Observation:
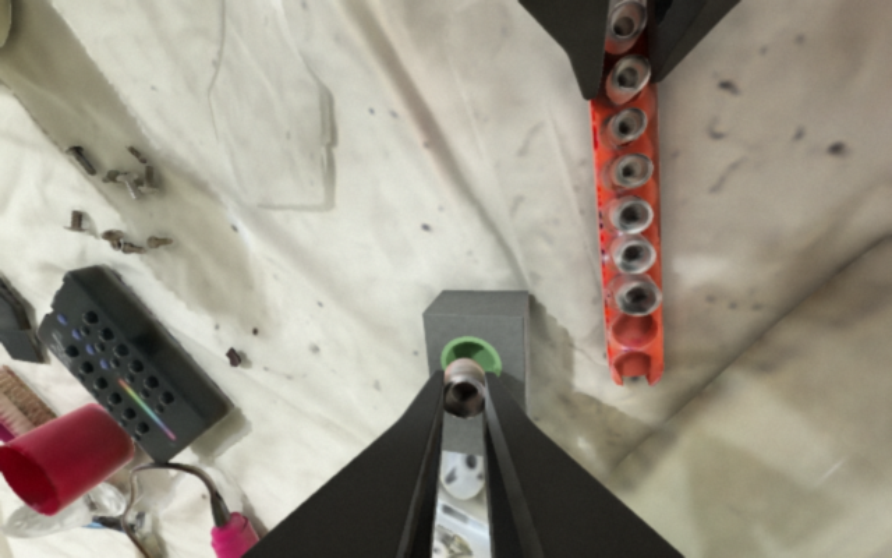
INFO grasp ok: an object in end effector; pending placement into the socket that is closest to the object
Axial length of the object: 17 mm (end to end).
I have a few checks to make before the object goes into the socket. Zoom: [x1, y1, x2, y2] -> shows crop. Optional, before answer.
[410, 310, 550, 450]
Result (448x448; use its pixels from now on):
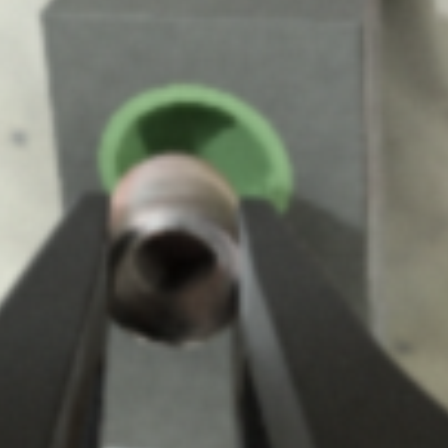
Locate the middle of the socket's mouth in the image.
(192, 171)
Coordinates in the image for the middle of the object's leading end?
(174, 216)
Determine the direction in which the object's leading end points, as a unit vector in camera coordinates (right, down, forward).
[0.04, -0.07, 1.00]
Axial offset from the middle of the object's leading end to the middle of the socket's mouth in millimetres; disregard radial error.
9.7 mm
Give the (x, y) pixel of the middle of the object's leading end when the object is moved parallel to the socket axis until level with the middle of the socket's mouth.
(193, 169)
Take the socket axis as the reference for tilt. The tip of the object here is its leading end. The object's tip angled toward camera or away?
away
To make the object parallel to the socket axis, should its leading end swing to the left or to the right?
Right
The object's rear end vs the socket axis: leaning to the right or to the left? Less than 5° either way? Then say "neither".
Right
